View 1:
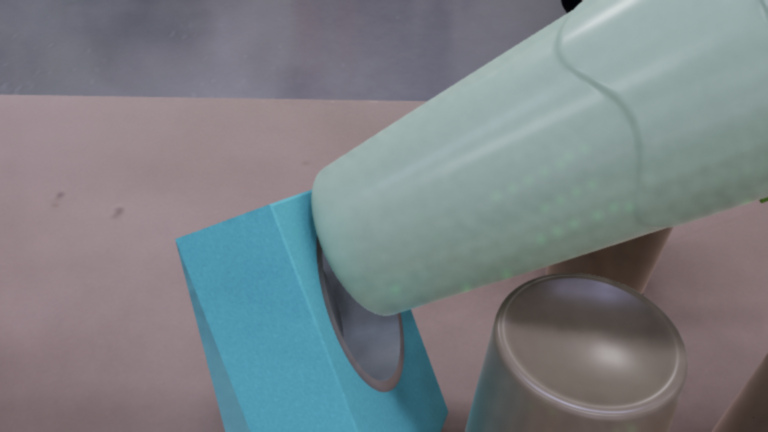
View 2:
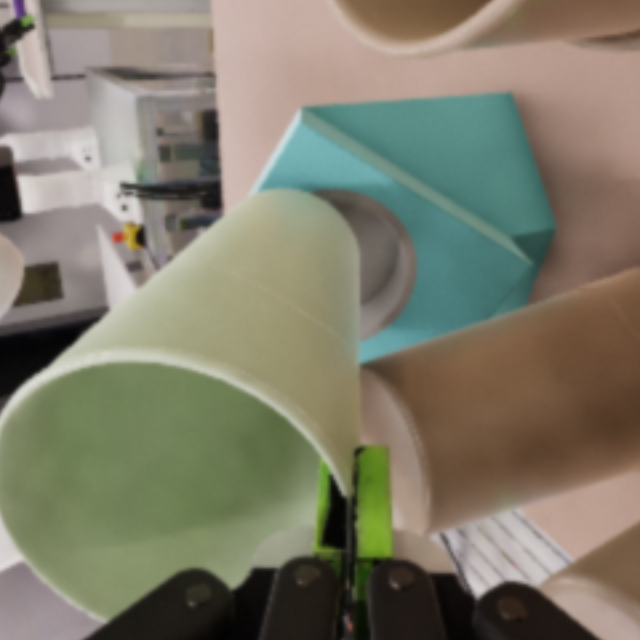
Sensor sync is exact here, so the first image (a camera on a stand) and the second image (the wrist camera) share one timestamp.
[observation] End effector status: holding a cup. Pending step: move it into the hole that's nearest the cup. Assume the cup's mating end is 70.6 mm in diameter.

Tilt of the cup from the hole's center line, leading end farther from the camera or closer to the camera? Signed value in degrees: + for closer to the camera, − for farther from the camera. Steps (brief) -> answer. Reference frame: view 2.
Leading end at (287, 257)
50 mm back along its center line: (264, 306)
If it were straight, that would be at (283, 304)
The difference has a component of 2.5 px farther from the camera
At about 2.33 px/mm, that's 2.5 / 2.33 = 1.1 mm
Its back end leans asin(1.1 / 50) = 1° that way, so its leading end points closer to the camera
Final answer: 1
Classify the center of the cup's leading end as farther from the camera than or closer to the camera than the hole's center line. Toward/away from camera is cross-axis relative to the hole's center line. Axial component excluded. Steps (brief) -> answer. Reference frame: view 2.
View 2: leading end at (287, 257), hole at (331, 272)
View 1: leading end at (359, 240), hole at (364, 295)
Let g be the gap along the axis, d the offset away from view 2's camera, and s the offset to the right in view 2
s ≈ -20.7 mm
In view 2 it looks -8.5 mm out along the axis: 0.39 g + 0.92 d + 0.08 s = -8.5
In view 1 it looks 4.3 mm out along the axis: 0.93 g - 0.27 d + 0.24 s = 4.3
Solving: g = 7.0 mm, d = -10.4 mm
Final answer: closer
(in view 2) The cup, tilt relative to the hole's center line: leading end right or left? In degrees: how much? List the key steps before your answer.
Leading end at (287, 257)
50 mm back along its center line: (264, 306)
If it were straight, that would be at (283, 304)
The difference has a component of 18.3 px left
At about 2.58 px/mm, that's 18.3 / 2.58 = 7.1 mm
Its back end leans asin(7.1 / 50) = 8° that way, so its leading end points right
Final answer: 8° right
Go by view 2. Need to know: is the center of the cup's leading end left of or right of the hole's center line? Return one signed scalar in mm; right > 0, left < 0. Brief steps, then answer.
Leading end at (287, 257), hole at (331, 272)
Gap along the axis ≈ 7.0 mm
Pushed straight in, it lands at (287, 252)
Its miss has a component of 43.9 px left
Scale that way ≈ 2.12 px/mm
Offset = 43.9 / 2.12 = 20.7 mm
Final answer: -20.7
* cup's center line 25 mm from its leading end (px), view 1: (410, 216)
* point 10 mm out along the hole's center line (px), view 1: (385, 288)
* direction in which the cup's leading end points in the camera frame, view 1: [-0.83, 0.39, 0.40]
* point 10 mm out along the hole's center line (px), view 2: (332, 280)
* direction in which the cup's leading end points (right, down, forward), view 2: [0.14, -0.41, 0.90]
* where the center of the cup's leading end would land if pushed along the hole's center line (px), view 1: (344, 245)
